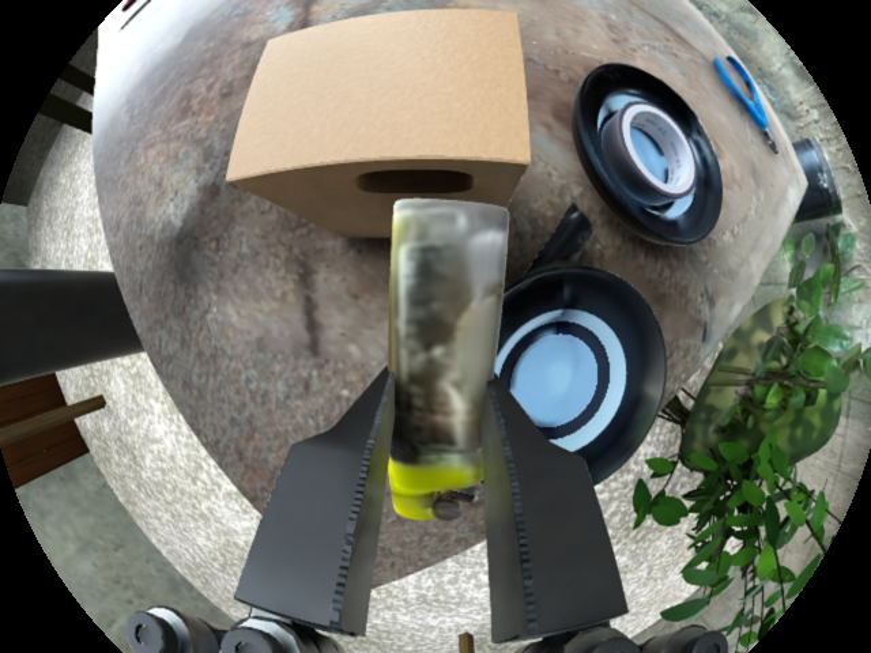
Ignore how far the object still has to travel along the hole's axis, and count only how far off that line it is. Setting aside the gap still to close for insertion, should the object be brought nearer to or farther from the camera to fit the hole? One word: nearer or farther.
farther

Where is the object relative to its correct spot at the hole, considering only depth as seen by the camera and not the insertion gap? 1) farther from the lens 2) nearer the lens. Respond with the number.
2

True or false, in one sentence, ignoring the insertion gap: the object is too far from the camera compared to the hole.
False, it is not too far from the camera.

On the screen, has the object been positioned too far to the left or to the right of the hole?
It has been positioned too far to the right.

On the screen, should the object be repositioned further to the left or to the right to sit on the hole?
It should be repositioned further to the left.

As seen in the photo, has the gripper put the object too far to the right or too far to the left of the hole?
It has put it too far to the right.

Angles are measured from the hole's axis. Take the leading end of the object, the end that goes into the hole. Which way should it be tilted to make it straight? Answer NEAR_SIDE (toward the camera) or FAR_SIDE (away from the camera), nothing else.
FAR_SIDE

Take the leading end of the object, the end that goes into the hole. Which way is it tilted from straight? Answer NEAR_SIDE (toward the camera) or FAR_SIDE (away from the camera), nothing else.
NEAR_SIDE

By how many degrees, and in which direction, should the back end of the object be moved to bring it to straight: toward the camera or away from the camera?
8.5°, toward the camera
